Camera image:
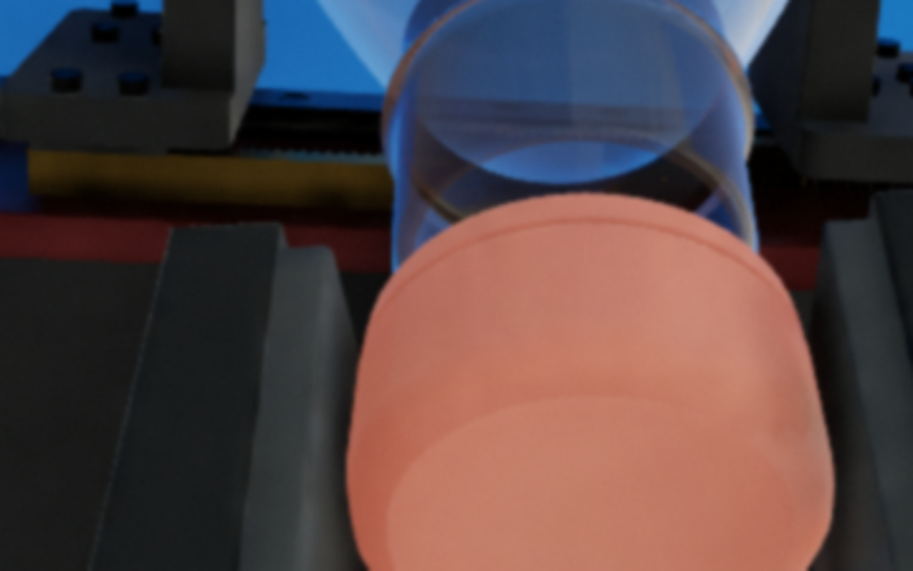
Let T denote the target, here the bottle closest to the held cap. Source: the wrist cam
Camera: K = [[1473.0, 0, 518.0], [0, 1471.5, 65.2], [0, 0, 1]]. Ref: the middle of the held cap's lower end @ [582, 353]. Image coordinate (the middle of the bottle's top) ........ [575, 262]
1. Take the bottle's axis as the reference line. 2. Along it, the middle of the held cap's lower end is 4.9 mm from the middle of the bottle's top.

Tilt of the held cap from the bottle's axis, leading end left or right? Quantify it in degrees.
Right, 1°

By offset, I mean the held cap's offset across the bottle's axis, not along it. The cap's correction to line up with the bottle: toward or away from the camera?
Toward

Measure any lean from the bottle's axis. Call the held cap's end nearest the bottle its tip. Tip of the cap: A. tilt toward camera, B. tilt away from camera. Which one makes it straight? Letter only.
A

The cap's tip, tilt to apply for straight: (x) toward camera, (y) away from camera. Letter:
x
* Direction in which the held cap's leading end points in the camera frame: [0.01, -0.57, 0.82]
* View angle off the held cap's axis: 46°
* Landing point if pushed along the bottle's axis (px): [578, 299]
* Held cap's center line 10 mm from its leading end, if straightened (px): [590, 476]
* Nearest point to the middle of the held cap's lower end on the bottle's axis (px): [578, 316]
